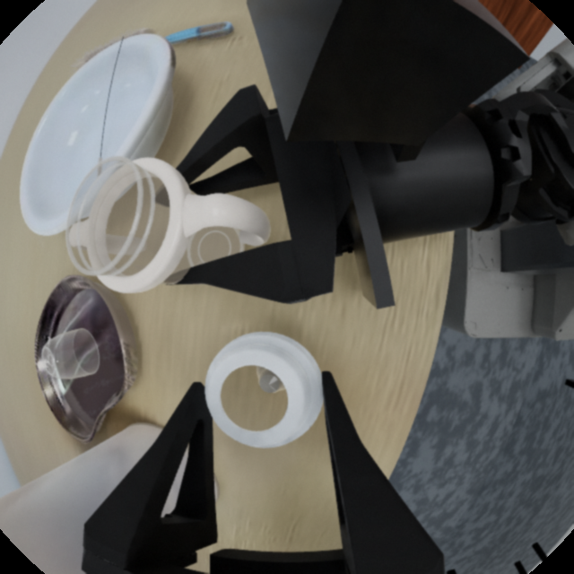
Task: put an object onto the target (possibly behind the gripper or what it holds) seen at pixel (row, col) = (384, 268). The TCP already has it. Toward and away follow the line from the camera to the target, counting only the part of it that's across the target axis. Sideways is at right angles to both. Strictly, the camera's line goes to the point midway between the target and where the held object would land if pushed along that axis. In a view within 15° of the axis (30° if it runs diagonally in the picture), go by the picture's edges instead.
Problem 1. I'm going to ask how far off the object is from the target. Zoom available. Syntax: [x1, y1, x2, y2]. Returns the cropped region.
[130, 270, 330, 470]
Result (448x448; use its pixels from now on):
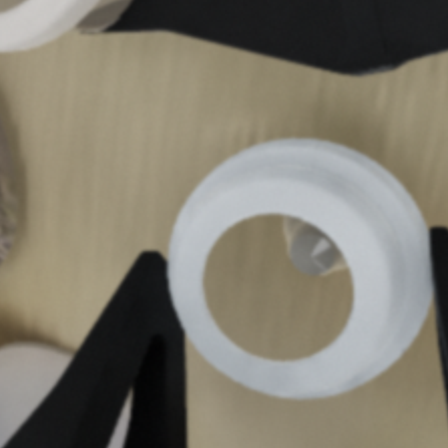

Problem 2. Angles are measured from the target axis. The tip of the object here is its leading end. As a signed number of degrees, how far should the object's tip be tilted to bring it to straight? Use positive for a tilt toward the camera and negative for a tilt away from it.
+14°

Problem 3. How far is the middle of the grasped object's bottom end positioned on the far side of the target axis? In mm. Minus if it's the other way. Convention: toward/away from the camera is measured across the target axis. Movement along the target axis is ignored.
-0.2
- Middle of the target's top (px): (311, 256)
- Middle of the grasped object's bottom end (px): (301, 268)
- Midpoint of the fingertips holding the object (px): (292, 255)
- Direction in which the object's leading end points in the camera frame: [0.10, 0.23, 0.97]
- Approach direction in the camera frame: [0.15, -0.01, 0.99]
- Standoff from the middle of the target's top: 7.5 mm
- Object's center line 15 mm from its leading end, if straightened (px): (281, 300)
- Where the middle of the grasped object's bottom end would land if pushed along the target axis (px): (309, 254)
